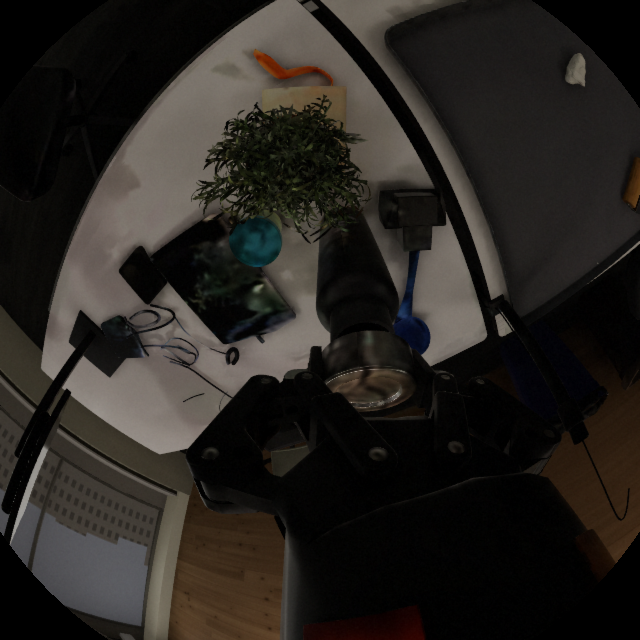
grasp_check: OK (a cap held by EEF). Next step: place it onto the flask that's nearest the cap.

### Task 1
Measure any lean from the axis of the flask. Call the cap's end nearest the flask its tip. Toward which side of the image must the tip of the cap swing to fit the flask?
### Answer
Left
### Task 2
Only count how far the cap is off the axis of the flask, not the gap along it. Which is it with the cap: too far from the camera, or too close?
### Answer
Too close to the camera, 14.4 mm.
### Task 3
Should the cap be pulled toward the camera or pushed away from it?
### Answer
pushed
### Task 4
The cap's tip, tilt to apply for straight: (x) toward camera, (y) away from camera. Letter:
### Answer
y
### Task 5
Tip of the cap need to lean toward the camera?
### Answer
No
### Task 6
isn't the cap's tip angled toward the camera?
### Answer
yes
